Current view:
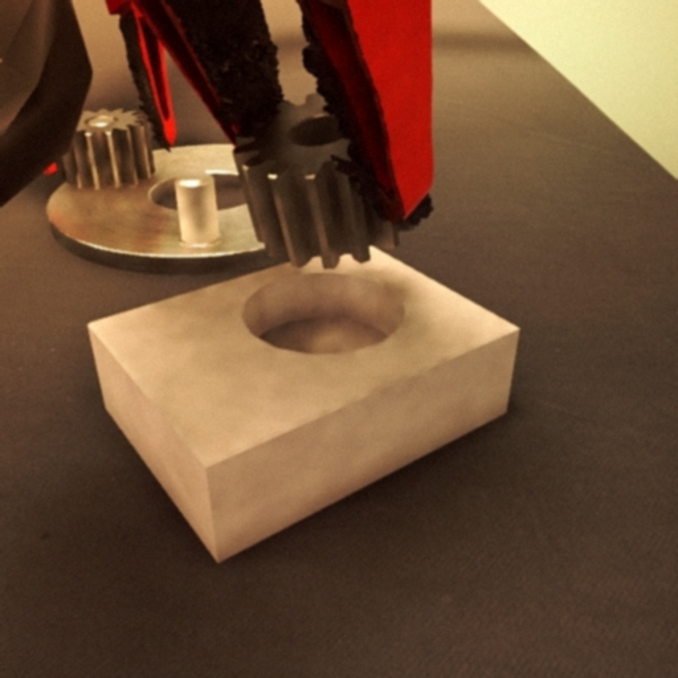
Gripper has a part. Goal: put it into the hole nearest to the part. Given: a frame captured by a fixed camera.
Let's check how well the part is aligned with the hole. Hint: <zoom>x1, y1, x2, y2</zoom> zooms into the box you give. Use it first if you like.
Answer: <zoom>150, 50, 510, 410</zoom>
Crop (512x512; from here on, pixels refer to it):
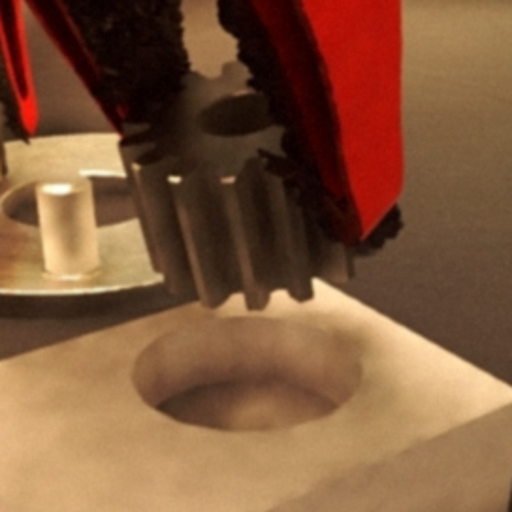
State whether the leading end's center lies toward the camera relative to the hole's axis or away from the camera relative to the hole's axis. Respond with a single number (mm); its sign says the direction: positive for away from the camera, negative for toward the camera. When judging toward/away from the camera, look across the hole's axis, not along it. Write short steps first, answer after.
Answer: Leading end at (267, 240), hole at (247, 368)
Gap along the axis ≈ 23.9 mm
Pushed straight in, it lands at (267, 356)
Its miss has a component of 11.8 px away from the camera
Scale that way ≈ 2.58 px/mm
Offset = 11.8 / 2.58 = 4.6 mm
=> 4.6
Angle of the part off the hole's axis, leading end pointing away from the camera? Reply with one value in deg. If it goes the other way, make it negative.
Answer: 10
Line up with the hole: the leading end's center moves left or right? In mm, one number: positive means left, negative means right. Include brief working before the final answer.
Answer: Leading end at (267, 240), hole at (247, 368)
Gap along the axis ≈ 23.9 mm
Pushed straight in, it lands at (267, 356)
Its miss has a component of 20.3 px right
Scale that way ≈ 5.24 px/mm
Offset = 20.3 / 5.24 = 3.9 mm
=> 3.9
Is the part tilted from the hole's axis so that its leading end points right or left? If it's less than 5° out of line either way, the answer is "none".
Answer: Right
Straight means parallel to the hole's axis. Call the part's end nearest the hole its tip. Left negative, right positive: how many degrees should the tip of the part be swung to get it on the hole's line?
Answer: -9°
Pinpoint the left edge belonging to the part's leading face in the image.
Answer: (152, 257)
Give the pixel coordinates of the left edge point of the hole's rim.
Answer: (131, 369)
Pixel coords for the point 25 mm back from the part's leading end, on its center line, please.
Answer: (242, 112)
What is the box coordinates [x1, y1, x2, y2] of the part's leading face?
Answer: [153, 179, 383, 313]
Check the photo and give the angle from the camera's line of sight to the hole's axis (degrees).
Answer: 60°
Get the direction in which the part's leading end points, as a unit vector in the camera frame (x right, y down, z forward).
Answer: [0.16, 0.73, 0.67]
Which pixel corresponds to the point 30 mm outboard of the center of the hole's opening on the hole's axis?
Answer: (245, 218)
